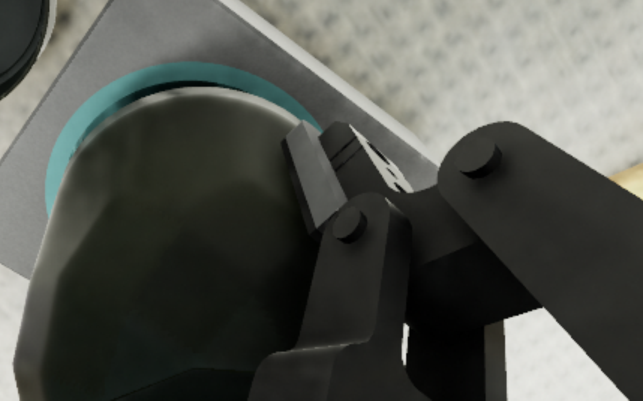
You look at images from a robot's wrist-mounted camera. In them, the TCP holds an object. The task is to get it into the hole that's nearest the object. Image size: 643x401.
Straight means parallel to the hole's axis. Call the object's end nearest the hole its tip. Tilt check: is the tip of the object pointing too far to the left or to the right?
left
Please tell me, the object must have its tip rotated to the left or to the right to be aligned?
To the right.
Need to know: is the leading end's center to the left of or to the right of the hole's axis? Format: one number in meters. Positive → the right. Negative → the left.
0.0024
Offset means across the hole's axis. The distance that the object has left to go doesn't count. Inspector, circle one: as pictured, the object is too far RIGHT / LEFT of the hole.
Right
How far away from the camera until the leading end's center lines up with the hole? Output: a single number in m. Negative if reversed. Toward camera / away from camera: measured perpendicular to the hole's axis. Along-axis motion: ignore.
0.0049
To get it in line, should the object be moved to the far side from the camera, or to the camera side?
To the far side from the camera, 4.9 mm.
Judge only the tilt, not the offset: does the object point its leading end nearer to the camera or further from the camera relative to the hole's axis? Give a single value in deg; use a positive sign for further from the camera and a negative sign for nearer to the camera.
-4
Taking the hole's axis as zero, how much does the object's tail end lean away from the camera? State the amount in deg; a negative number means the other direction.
4
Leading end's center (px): (201, 217)
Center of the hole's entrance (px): (193, 205)
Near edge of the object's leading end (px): (212, 86)
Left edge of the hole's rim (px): (62, 195)
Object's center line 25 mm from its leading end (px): (205, 284)
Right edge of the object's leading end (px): (340, 221)
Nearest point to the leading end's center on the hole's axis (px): (191, 232)
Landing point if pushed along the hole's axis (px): (202, 191)
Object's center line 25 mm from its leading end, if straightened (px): (197, 279)
